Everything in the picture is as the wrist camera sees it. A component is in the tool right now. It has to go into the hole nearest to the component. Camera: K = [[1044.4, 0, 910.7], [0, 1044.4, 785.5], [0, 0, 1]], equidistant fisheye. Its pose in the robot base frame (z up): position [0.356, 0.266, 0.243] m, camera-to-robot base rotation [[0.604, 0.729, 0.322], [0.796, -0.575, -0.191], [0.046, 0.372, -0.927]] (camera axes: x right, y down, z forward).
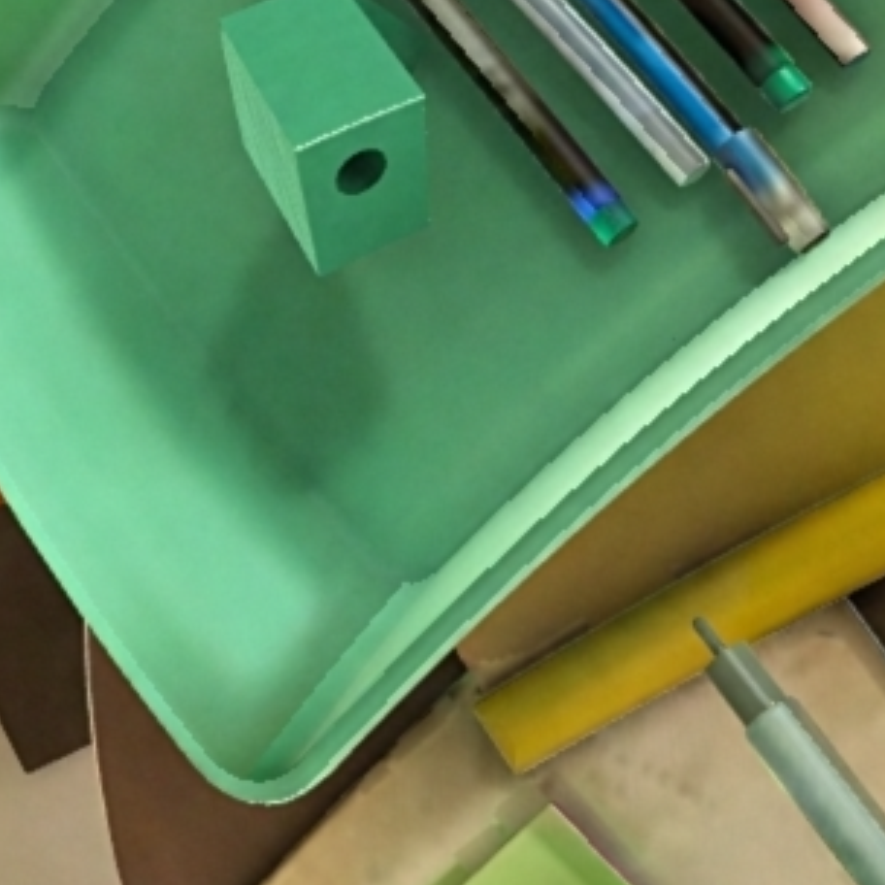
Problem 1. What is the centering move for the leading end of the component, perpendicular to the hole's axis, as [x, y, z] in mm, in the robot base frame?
[-2.6, -1.3, 8.2]
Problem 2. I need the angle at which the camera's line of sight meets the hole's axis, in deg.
46.7
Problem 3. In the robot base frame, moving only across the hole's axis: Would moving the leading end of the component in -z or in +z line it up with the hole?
+z
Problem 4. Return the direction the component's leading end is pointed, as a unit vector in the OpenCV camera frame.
[-0.61, -0.79, 0.02]
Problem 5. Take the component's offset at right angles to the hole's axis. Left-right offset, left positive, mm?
-4 mm
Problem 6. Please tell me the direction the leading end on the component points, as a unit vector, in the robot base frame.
[-0.94, -0.03, -0.34]
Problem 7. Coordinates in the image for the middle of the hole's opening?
[361, 172]
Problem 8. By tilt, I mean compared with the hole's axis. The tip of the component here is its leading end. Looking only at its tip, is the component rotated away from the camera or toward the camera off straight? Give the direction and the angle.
Away from the camera, 2.7°
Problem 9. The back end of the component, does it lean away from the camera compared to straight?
No
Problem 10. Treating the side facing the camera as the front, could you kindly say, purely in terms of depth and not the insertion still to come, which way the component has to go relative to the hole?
Toward the front
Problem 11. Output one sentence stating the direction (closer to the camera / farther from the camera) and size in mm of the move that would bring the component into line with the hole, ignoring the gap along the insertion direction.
Move it 8 mm closer to the camera.
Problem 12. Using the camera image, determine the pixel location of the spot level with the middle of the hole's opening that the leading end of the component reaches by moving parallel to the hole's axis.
[393, 183]
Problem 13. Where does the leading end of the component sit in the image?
[695, 618]
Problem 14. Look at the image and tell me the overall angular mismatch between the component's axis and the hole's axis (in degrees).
3.0
